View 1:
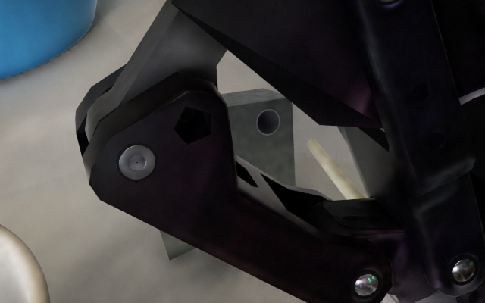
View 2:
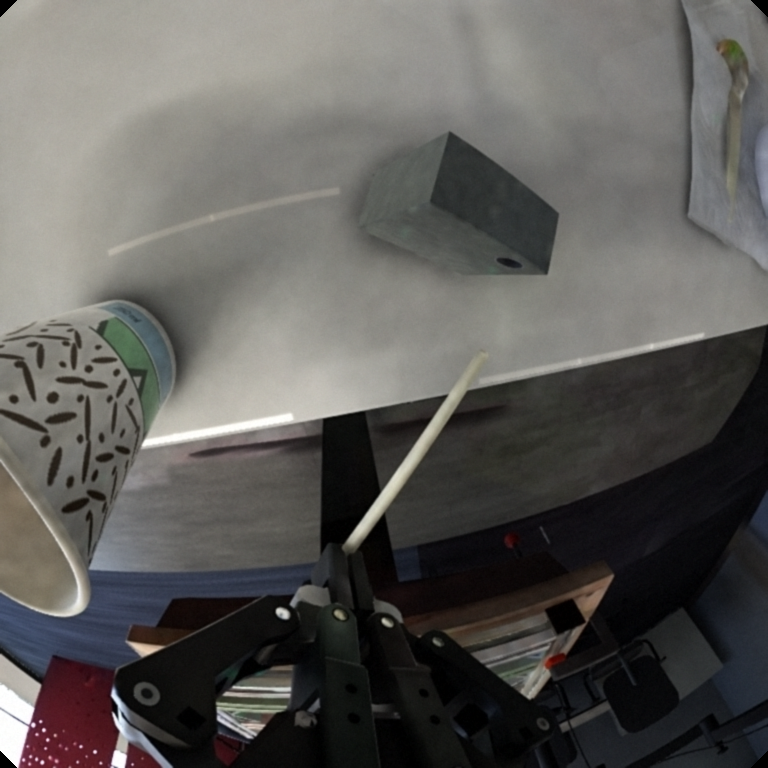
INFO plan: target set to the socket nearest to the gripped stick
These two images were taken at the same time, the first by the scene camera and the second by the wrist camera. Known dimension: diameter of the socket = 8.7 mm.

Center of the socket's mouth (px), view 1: (268, 122)
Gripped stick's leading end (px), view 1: (310, 142)
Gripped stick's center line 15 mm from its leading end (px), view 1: (329, 166)
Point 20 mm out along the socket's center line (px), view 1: (295, 132)
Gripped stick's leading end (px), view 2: (484, 351)
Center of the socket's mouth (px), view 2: (509, 263)
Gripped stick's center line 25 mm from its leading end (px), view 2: (442, 415)
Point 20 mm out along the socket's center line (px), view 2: (494, 323)
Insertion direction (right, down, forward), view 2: [0.27, -0.96, -0.10]
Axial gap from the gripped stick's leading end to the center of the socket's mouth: 29 mm
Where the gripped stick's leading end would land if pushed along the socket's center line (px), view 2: (506, 263)
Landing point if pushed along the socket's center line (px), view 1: (269, 126)
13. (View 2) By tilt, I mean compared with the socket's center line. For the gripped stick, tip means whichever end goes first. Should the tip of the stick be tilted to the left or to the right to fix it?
The tip should be tilted to the left.
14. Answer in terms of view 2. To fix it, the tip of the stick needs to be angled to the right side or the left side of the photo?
It needs to be angled to the left side.
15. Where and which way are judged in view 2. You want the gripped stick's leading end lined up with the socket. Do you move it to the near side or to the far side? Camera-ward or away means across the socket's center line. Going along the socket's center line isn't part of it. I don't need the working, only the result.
Near side
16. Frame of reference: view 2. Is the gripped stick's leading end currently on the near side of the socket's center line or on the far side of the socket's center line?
Far side
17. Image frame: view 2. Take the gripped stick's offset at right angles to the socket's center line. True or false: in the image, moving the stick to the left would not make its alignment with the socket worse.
False
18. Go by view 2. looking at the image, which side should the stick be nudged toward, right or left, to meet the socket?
right
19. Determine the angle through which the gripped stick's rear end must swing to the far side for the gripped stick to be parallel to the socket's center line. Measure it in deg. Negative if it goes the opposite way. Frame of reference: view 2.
-8
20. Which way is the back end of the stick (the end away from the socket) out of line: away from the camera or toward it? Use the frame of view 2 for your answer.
Away from the camera
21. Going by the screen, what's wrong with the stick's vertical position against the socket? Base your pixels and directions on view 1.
It's low
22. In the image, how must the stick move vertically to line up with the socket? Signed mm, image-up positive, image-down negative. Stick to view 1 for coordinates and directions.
+1 mm
